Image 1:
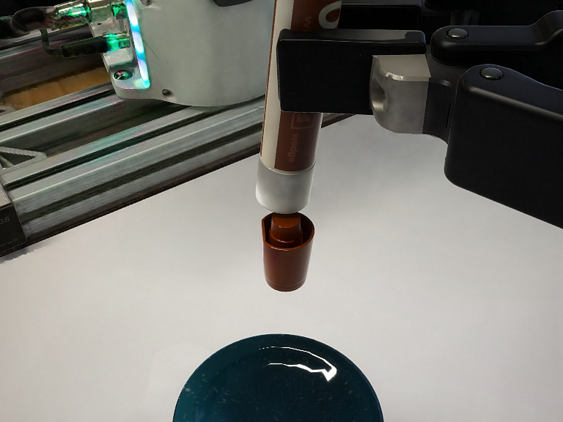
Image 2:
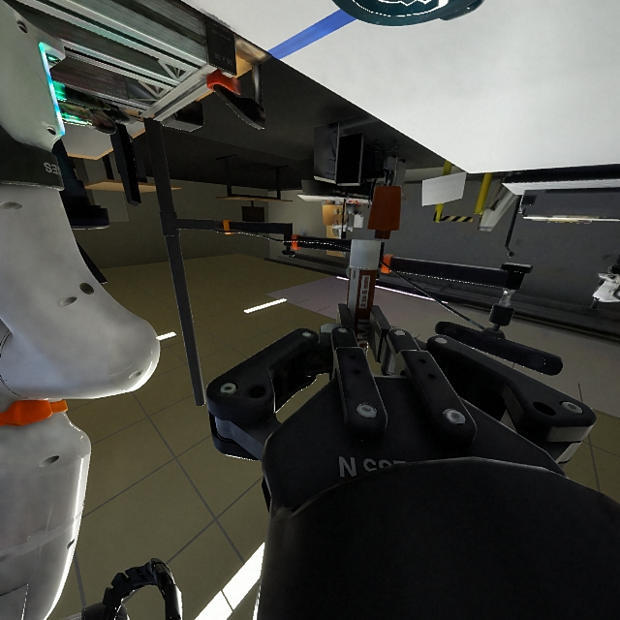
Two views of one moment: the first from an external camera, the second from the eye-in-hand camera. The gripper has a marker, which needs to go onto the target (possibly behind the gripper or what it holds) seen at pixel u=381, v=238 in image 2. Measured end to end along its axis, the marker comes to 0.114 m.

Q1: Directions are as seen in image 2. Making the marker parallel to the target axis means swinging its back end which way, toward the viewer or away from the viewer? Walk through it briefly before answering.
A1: Leading end at (366, 240)
50 mm back along its center line: (357, 317)
If it were straight, that would be at (358, 315)
The difference has a component of 2.7 px toward the viewer
At about 0.55 px/mm, that's 2.7 / 0.55 = 4.9 mm
Its back end leans asin(4.9 / 50) = 6° that way, so its leading end points away from the viewer
Final answer: away
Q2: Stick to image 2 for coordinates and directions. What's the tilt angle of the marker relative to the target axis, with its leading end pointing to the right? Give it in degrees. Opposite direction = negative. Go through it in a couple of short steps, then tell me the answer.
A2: Leading end at (366, 240)
50 mm back along its center line: (357, 317)
If it were straight, that would be at (358, 315)
The difference has a component of 0.2 px to the left
At about 1.5 px/mm, that's 0.2 / 1.5 = 0.1 mm
Its back end leans asin(0.1 / 50) = 0° that way
Final answer: 0
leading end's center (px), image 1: (282, 196)
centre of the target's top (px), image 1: (286, 217)
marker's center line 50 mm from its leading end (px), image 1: (300, 61)
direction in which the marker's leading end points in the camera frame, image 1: [-0.10, 0.74, 0.67]
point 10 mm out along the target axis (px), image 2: (379, 255)
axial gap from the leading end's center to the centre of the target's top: 1.4 mm
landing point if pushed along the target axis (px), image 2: (366, 237)
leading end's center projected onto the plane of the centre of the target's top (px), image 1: (282, 199)
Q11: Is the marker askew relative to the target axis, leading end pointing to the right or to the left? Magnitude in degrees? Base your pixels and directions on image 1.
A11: left, 6°
